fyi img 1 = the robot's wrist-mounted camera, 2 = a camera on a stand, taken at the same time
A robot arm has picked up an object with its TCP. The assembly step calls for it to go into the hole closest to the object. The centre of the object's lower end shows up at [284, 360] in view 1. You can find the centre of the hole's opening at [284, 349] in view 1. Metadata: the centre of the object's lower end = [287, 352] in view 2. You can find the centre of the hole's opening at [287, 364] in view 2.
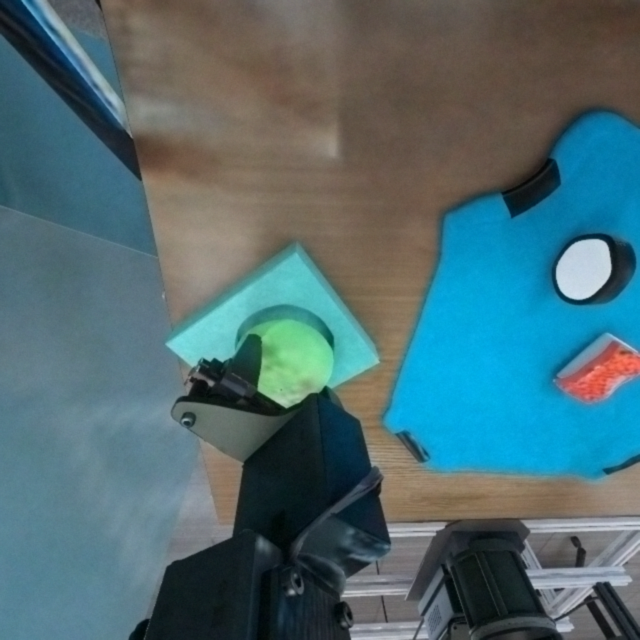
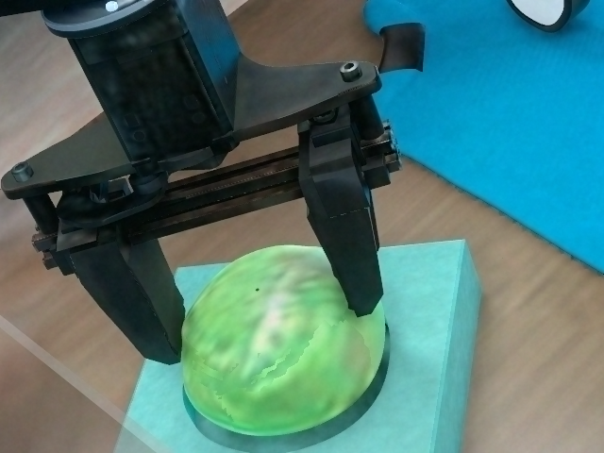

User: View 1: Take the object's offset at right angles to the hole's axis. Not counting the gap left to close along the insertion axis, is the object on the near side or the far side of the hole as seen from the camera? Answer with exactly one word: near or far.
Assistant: far
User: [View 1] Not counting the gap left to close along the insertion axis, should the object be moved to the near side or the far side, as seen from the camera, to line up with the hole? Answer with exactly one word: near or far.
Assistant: near
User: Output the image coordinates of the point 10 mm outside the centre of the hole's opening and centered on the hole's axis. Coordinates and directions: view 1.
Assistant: [283, 358]
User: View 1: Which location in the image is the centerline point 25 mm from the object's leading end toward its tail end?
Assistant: [280, 386]
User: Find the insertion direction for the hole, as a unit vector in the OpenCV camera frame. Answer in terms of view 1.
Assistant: [-0.04, -0.51, 0.86]
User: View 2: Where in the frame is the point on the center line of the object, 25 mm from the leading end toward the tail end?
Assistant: [257, 294]
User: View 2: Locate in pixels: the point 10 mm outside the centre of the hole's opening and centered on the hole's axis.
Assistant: [276, 341]
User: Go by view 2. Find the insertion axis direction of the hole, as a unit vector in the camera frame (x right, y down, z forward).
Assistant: [0.31, 0.71, 0.63]
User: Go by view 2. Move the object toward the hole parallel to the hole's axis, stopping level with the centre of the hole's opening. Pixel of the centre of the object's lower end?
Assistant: [295, 368]
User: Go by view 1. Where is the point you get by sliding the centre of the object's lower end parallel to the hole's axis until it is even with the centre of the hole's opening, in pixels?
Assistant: [284, 353]
